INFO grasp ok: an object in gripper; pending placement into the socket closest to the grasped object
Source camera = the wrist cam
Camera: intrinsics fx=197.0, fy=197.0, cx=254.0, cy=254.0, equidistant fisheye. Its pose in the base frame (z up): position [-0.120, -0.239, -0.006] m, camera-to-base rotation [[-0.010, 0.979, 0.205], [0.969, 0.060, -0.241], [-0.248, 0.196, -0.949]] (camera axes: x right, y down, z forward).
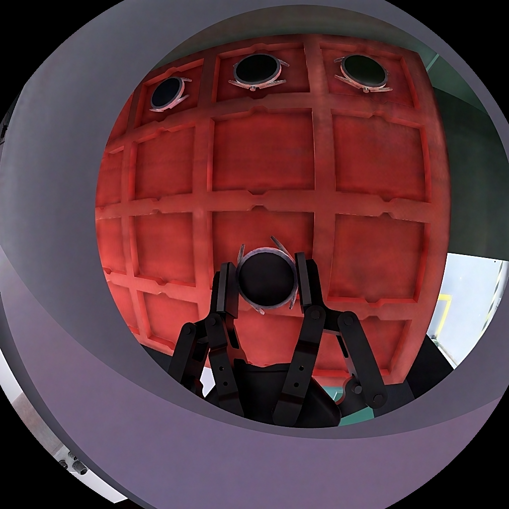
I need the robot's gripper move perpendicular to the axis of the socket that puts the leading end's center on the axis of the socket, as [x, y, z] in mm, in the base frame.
[-13.6, -12.0, 0.0]

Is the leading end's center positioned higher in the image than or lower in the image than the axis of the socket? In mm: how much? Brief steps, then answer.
Leading end at (267, 276), socket at (257, 254)
Gap along the axis ≈ 13.8 mm
Pushed straight in, it lands at (270, 271)
Its miss has a component of 16.1 px down in the image
Scale that way ≈ 1.18 px/mm
Offset = 16.1 / 1.18 = 13.6 mm
Final answer: Lower, 13.6 mm

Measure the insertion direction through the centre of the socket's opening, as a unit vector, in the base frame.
[0.00, 0.00, -1.00]

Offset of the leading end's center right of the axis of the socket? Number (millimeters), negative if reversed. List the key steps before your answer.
Leading end at (267, 276), socket at (257, 254)
Gap along the axis ≈ 13.8 mm
Pushed straight in, it lands at (270, 271)
Its miss has a component of 14.1 px right
Scale that way ≈ 1.19 px/mm
Offset = 14.1 / 1.19 = 11.8 mm
Final answer: 11.8

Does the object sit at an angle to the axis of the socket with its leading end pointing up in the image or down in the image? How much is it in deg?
Down, 3°

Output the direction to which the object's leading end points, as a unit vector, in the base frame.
[0.06, -0.05, -1.00]

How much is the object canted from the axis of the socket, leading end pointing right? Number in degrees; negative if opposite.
-3

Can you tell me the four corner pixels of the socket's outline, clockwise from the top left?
(206, 205), (315, 206), (308, 304), (209, 293)

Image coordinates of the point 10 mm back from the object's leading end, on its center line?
(266, 279)

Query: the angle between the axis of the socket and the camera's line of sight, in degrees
18°

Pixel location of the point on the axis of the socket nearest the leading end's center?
(252, 258)
